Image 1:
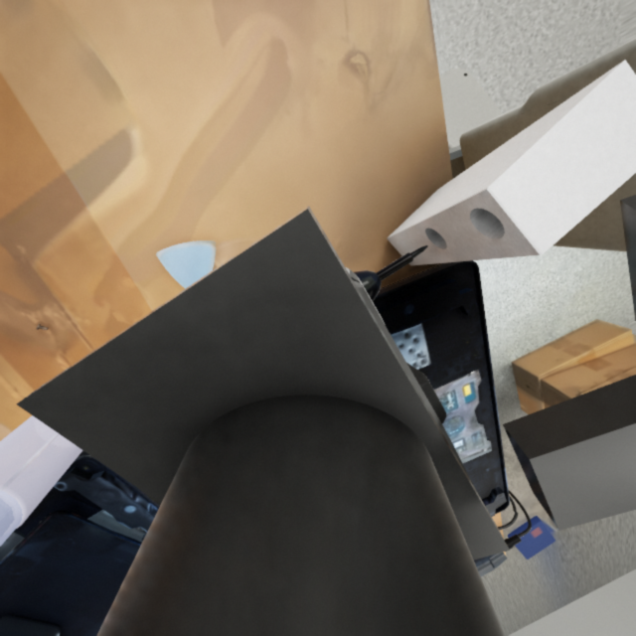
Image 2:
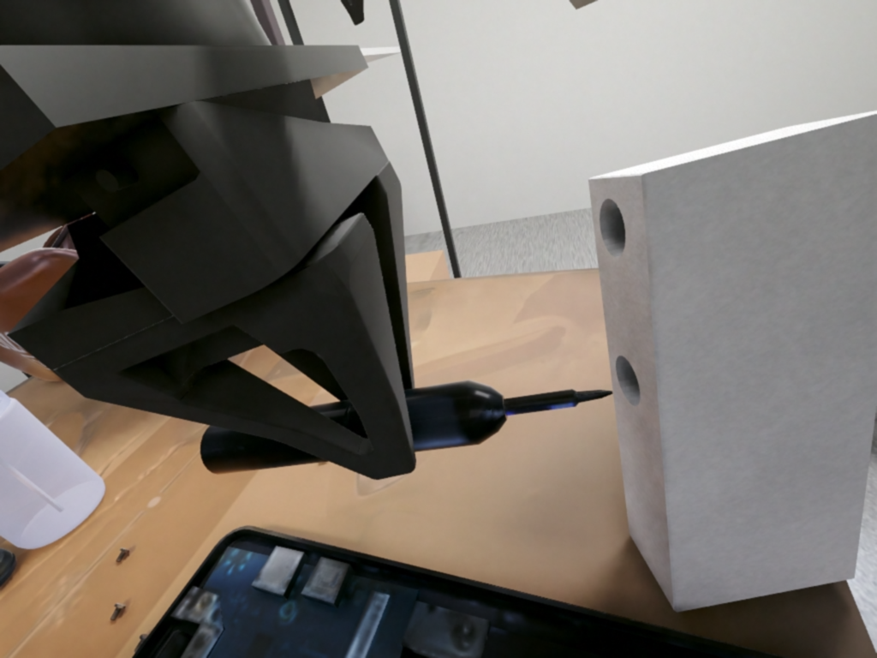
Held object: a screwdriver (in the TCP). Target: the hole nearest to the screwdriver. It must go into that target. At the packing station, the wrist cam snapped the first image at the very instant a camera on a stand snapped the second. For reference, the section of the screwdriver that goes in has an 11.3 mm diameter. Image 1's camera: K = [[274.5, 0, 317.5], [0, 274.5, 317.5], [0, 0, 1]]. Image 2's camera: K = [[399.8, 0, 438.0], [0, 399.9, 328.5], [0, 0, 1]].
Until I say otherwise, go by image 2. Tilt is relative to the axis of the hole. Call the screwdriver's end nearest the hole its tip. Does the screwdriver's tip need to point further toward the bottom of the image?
No
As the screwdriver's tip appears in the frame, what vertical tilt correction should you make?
Tip tilted up
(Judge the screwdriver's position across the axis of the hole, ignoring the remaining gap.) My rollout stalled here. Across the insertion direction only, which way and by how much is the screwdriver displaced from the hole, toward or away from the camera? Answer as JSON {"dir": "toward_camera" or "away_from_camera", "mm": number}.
{"dir": "away_from_camera", "mm": 1.0}
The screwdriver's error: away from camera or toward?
Away from the camera.
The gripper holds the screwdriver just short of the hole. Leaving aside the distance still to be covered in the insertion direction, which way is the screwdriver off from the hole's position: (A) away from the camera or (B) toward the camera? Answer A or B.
A
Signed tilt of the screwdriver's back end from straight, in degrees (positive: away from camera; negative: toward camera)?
+10°
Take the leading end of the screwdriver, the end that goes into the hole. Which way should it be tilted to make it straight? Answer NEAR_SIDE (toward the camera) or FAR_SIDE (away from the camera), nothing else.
FAR_SIDE
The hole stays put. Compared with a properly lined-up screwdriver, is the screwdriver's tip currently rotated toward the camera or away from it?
The tip is rotated 10° toward the camera.
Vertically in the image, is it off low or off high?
Low
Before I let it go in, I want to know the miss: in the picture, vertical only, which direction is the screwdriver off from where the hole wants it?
Down
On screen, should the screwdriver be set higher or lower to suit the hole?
higher
